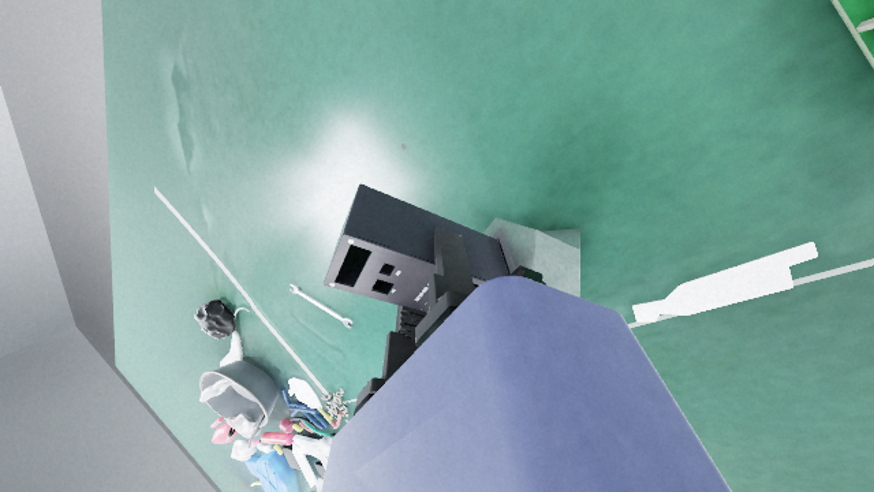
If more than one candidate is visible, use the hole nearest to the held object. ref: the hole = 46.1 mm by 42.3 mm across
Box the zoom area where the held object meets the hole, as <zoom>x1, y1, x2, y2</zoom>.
<zoom>270, 150, 540, 420</zoom>
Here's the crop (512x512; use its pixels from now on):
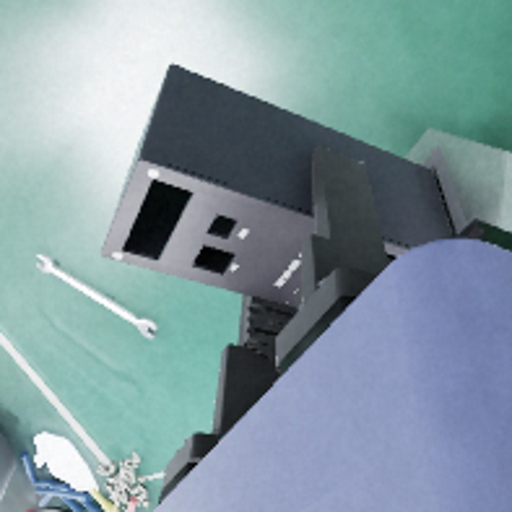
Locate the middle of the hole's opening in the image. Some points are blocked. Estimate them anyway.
(411, 247)
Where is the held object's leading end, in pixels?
(413, 250)
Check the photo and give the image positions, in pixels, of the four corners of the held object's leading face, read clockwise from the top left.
(434, 171), (464, 269), (390, 334), (375, 237)
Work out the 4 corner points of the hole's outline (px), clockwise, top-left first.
(433, 163), (466, 263), (387, 335), (371, 235)
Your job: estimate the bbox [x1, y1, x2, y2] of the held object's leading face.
[375, 171, 464, 334]
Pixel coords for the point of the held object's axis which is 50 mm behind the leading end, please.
(282, 206)
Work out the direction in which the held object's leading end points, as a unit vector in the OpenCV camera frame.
[0.88, 0.32, 0.35]
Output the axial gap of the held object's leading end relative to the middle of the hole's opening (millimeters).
0.4 mm
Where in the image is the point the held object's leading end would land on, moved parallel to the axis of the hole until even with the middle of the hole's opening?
(414, 251)
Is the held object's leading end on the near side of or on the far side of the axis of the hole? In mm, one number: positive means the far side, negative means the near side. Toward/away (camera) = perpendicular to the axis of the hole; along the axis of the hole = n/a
-2.4
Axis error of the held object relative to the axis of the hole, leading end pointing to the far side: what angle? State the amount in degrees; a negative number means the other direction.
0
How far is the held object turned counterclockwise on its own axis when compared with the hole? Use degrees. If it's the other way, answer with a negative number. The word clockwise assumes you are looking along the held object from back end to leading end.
-1
